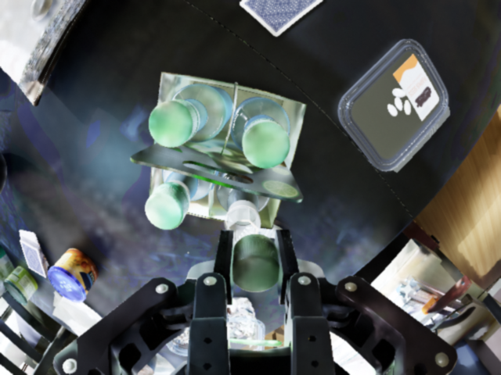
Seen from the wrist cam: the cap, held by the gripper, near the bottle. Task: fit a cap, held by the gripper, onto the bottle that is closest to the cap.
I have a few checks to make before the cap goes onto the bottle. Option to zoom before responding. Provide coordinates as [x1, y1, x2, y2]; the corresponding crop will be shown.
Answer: [200, 190, 300, 290]
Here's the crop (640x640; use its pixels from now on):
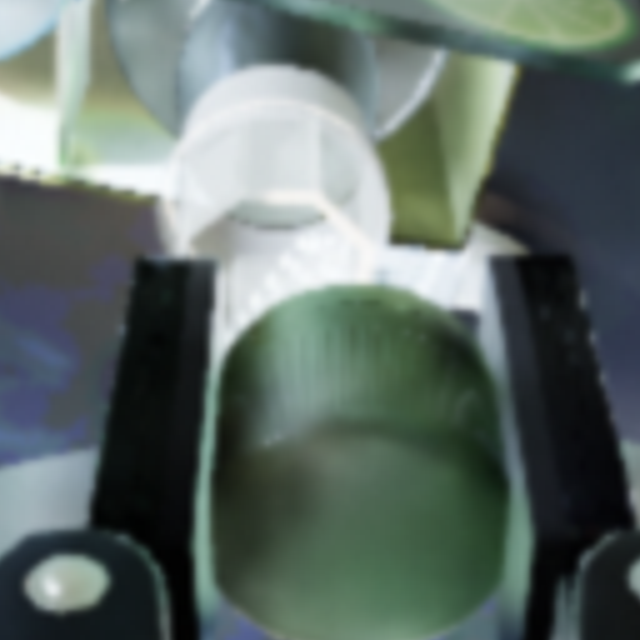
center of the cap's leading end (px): (355, 403)
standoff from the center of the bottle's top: 17.0 mm

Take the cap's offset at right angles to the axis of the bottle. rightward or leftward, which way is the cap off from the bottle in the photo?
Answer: rightward

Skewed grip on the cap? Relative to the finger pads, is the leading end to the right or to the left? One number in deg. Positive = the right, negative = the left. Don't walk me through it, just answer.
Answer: 0.3
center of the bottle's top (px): (271, 275)

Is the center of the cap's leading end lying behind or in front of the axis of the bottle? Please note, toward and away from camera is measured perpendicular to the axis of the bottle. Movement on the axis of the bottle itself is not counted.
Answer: behind

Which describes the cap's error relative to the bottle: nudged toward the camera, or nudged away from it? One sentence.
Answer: It's nudged away from the camera.
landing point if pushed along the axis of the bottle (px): (350, 295)
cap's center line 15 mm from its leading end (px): (358, 507)
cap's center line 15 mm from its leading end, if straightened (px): (360, 517)
